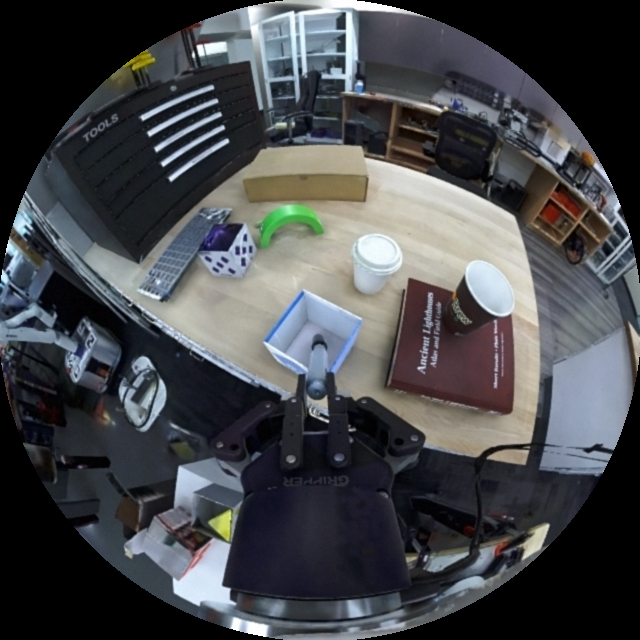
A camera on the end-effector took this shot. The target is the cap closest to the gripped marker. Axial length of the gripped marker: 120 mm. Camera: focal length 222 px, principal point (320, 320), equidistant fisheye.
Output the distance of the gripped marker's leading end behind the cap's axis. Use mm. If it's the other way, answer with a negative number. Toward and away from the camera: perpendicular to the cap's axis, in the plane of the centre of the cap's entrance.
-0.1
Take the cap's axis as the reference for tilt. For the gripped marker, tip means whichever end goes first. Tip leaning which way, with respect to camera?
Away from the camera.
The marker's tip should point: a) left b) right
a
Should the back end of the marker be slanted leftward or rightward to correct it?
It should be slanted rightward.
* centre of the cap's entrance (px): (319, 347)
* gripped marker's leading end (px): (319, 349)
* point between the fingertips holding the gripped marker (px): (317, 382)
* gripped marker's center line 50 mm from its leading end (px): (318, 363)
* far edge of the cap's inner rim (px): (320, 353)
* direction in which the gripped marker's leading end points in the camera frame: [0.02, -0.19, 0.98]
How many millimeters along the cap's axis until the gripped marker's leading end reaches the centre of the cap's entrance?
Can't tell exactly from this far: roughly 0 to 29 mm. A closer look would help.
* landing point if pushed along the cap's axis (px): (319, 347)
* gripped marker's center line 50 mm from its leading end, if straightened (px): (321, 364)
